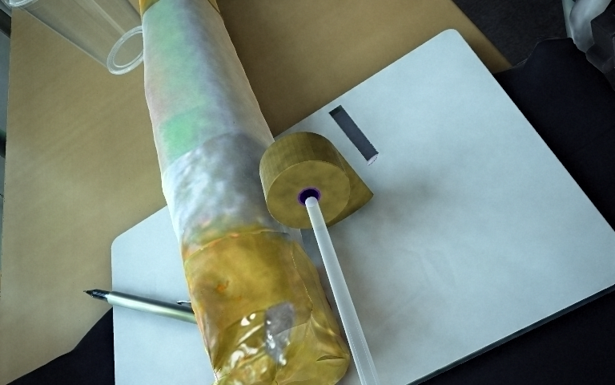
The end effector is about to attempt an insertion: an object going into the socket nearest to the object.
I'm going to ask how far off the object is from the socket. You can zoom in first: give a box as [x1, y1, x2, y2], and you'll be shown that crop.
[260, 160, 360, 260]
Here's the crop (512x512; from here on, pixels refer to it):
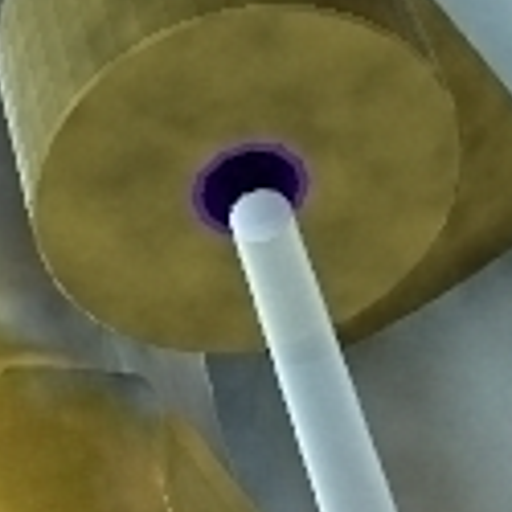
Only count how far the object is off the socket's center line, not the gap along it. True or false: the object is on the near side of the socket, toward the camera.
True
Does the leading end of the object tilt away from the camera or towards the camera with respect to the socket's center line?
Away
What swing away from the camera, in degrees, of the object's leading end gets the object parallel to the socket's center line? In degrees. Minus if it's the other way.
-7
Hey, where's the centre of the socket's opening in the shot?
(250, 190)
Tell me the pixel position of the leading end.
(260, 216)
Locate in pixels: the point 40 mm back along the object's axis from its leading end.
(345, 471)
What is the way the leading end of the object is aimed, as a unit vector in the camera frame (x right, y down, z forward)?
[-0.17, -0.51, 0.84]
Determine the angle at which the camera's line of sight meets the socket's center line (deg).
40°
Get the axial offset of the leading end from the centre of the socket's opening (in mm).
8.4 mm
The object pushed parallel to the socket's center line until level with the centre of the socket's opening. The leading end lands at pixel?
(243, 162)
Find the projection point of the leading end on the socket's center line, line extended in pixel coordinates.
(268, 244)
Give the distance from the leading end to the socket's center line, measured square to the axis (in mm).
3.6 mm
